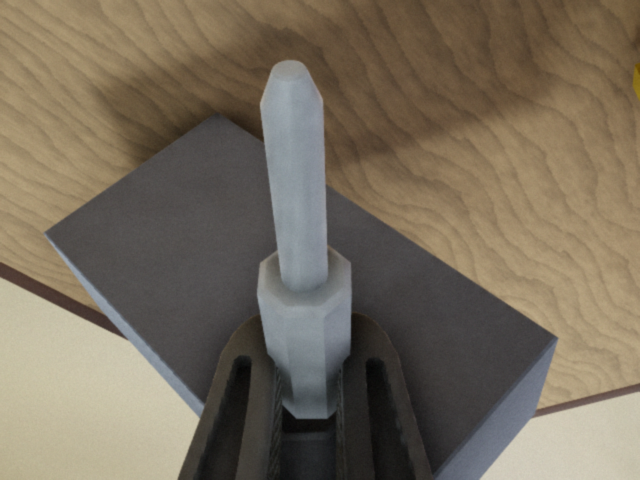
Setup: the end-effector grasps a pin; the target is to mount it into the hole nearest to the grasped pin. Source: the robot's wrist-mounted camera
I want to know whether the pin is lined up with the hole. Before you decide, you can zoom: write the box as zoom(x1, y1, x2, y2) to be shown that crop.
zoom(140, 180, 440, 480)
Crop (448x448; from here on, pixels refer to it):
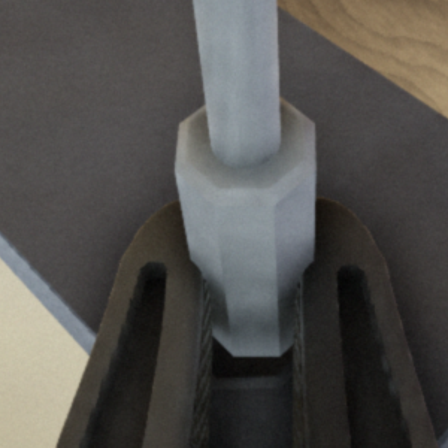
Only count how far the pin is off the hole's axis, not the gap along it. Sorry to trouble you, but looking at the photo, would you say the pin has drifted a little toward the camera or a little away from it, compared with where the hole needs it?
toward
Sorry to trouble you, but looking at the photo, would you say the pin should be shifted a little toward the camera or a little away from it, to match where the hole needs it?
away
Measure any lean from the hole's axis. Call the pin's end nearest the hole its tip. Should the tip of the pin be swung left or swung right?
It should be swung right.
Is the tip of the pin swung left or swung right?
It's swung left.
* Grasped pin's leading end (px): [258, 309]
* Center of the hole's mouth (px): [248, 308]
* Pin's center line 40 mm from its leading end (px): [240, 78]
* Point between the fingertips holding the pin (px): [256, 235]
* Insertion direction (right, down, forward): [0.13, 0.62, 0.78]
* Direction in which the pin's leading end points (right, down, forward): [0.03, 0.63, 0.77]
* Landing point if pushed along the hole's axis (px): [264, 329]
